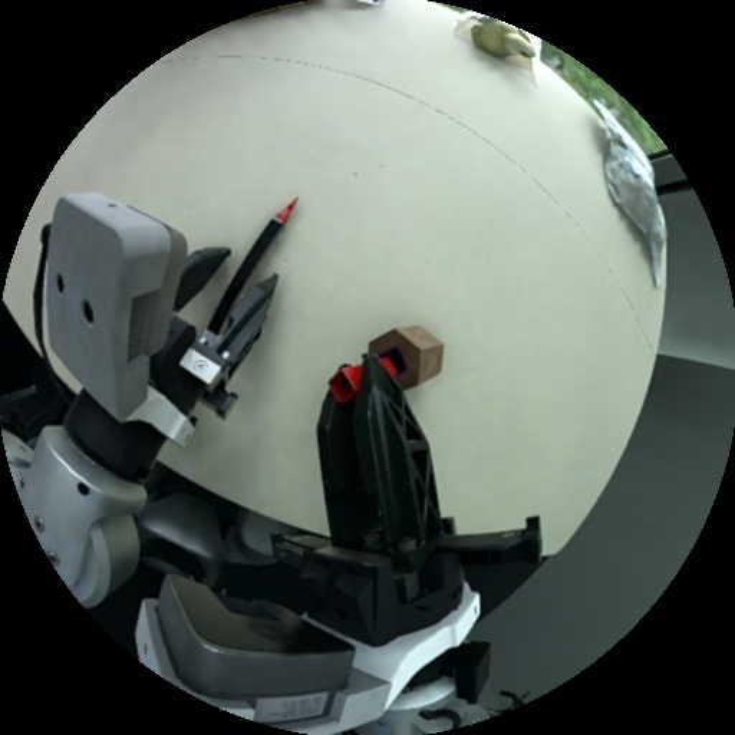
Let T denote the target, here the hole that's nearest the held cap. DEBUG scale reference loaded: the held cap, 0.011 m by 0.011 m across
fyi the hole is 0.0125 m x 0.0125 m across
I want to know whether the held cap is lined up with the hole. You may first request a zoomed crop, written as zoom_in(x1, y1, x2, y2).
zoom_in(280, 280, 430, 430)
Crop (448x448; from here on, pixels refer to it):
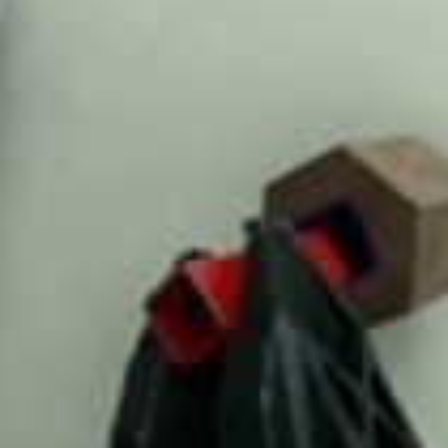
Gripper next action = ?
Twist the held cap 11 deg clockwise, as seen from its back end. Move the held cap 3 mm up in the image. Then push it straight in.
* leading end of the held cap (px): [316, 268]
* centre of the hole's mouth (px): [333, 246]
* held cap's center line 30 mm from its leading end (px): [205, 308]
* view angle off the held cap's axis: 32 deg
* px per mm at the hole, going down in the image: 5.8
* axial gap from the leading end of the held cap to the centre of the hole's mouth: 7 mm
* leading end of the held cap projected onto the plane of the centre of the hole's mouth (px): [337, 261]
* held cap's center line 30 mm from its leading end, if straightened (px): [203, 306]
